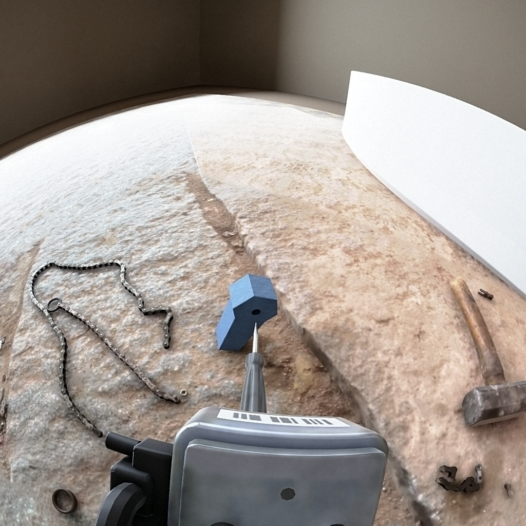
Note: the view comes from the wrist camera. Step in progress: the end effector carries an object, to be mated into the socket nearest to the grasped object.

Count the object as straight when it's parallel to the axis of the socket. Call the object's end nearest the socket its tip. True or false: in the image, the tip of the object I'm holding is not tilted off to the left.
True
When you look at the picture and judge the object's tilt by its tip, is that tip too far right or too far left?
The tip is too far right.
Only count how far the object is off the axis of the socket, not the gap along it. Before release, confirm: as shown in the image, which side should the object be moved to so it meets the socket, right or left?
Right
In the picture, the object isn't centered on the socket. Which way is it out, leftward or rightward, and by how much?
Leftward, 2.9 mm
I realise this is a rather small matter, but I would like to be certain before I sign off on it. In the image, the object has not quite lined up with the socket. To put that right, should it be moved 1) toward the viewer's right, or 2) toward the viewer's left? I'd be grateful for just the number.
1
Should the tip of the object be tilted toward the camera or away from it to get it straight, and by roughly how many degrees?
Toward the camera, 20°
